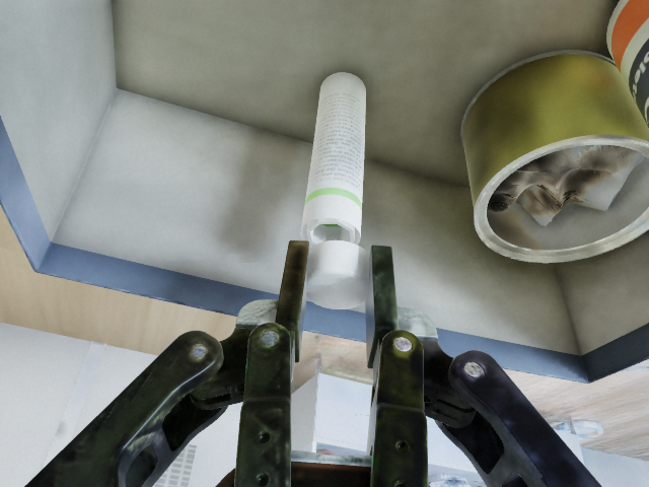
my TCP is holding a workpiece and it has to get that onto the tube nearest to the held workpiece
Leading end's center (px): [338, 261]
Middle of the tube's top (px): [330, 236]
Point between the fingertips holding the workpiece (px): [337, 261]
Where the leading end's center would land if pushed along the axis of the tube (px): [340, 230]
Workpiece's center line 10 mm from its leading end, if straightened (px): [337, 284]

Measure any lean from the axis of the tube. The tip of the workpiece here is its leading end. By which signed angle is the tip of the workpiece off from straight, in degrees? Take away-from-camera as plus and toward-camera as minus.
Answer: +5°

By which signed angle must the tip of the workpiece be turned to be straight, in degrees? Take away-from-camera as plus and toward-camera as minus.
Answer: -5°

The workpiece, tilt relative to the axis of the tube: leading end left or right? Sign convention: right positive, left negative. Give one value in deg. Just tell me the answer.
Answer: 1

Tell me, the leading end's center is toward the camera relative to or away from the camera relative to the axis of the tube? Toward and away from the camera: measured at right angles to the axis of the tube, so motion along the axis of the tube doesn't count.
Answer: Toward
